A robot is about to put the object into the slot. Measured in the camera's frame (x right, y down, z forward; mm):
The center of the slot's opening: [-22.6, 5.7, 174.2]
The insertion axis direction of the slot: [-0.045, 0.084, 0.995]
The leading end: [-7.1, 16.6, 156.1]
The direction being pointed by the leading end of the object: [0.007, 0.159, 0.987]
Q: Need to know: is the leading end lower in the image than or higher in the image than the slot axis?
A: lower
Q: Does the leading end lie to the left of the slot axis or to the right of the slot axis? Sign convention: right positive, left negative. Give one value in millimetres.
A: 15
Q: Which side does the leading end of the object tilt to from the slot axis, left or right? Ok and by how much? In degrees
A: 3° right
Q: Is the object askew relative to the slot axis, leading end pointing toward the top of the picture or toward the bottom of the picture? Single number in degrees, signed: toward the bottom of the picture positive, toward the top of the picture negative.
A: 4
